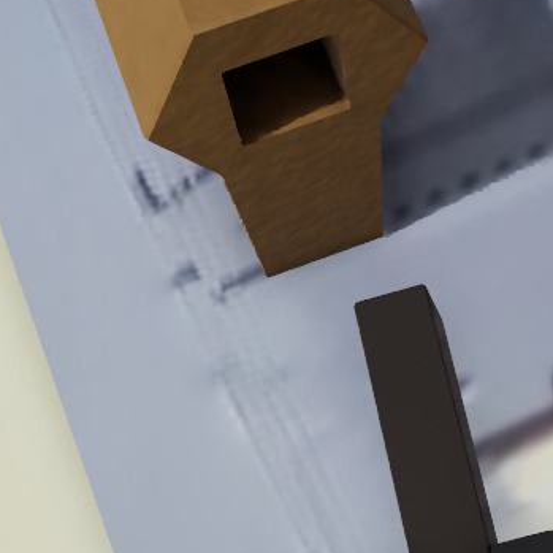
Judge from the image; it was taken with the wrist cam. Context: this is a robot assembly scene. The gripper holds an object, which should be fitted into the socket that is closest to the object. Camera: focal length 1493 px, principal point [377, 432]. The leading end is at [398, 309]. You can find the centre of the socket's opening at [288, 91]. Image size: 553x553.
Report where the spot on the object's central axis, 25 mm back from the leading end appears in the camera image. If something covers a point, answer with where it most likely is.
[446, 532]
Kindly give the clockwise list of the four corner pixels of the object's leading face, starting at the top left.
[352, 302], [424, 281], [442, 316], [373, 336]
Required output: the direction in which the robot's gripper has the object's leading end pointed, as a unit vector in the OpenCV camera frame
[-0.19, -0.90, 0.39]
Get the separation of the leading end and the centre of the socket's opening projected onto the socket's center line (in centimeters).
2.9 cm
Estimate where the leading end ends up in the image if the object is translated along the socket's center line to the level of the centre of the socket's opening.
[309, 97]
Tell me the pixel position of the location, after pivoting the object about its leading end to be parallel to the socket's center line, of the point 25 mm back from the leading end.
[486, 521]
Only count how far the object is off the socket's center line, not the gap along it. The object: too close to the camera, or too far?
Too far
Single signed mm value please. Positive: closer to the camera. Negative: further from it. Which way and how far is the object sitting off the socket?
-3
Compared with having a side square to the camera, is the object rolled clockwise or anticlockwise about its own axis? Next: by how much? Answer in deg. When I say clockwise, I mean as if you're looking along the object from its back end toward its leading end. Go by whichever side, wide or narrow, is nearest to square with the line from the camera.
anticlockwise, 7.7 degrees
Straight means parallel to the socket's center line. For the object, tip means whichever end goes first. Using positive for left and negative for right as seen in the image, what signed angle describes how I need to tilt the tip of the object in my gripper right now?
9.2°
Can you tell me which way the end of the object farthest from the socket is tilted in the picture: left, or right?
Left
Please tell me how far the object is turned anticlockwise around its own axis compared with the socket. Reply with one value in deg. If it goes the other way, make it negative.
9.7
